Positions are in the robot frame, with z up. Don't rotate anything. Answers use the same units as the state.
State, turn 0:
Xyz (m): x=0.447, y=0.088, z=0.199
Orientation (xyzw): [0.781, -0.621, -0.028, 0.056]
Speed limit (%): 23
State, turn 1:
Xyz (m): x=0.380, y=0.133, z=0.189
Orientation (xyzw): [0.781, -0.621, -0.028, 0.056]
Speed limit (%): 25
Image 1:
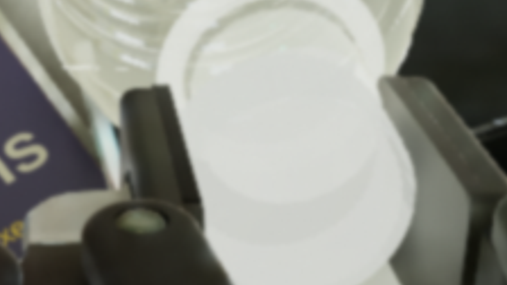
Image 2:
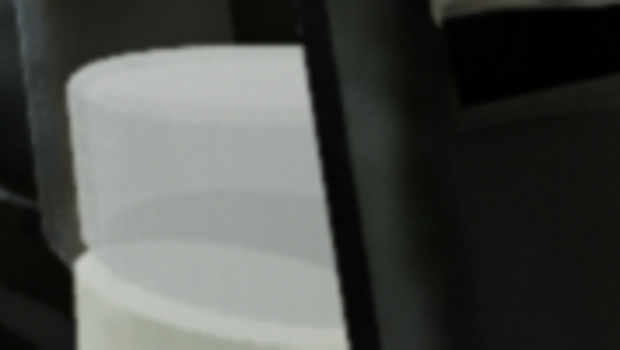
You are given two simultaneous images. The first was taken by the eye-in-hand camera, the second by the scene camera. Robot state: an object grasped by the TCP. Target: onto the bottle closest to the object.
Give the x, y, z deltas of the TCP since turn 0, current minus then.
x=-0.067, y=0.045, z=-0.010
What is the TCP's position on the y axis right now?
0.133 m
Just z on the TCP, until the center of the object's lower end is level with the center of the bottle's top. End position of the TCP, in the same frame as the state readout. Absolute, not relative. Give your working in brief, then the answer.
Now at x=0.380, y=0.133, z=0.189
Move by x=0.000, y=0.000, z=-0.004
x: 0.380 + 0.000 = 0.380
y: 0.133 + 0.000 = 0.133
z: 0.189 - 0.004 = 0.185
So: x=0.380, y=0.133, z=0.185
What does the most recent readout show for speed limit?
25%
